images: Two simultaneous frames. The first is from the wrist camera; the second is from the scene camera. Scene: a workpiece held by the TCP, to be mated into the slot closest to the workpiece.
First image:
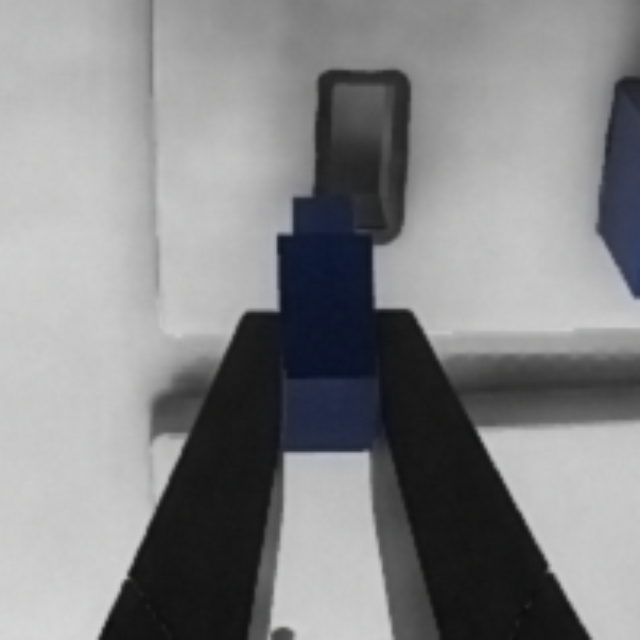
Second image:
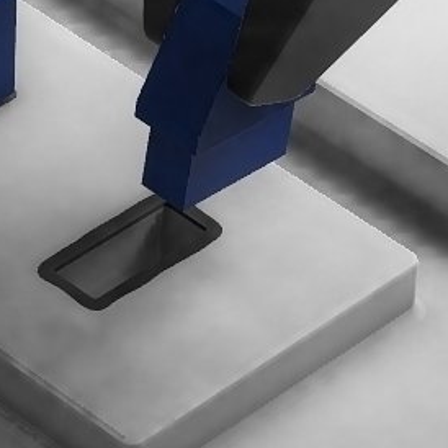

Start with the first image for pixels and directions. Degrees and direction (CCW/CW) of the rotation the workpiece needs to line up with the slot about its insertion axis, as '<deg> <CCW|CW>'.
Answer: 2 CW
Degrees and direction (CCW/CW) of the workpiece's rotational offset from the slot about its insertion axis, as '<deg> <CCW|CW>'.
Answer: 2 CCW
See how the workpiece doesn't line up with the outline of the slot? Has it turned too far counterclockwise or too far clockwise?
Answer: counterclockwise
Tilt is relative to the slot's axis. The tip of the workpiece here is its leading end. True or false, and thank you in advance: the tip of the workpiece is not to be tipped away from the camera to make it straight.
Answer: False
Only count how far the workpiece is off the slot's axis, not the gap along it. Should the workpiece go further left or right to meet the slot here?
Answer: right
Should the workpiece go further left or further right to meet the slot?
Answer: right
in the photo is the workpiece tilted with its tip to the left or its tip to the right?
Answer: right
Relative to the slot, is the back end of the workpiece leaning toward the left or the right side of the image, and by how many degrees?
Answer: Toward the left side, 3 degrees
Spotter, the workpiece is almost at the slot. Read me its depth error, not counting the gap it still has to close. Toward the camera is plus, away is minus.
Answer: -7.3 mm
